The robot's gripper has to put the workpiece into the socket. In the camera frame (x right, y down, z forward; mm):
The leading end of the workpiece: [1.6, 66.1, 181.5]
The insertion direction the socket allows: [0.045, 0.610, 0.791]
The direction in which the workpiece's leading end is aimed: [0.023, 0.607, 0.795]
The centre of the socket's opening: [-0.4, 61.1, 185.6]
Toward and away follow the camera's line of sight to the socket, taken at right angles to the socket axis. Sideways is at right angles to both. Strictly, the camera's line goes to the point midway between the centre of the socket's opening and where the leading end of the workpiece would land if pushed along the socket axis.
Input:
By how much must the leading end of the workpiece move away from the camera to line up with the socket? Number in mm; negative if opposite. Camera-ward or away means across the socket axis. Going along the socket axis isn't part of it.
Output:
6.7
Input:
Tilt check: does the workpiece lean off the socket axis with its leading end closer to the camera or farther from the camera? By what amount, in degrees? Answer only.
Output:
0°
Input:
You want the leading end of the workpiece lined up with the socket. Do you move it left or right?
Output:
Left
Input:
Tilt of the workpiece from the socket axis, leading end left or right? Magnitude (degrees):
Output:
1° left
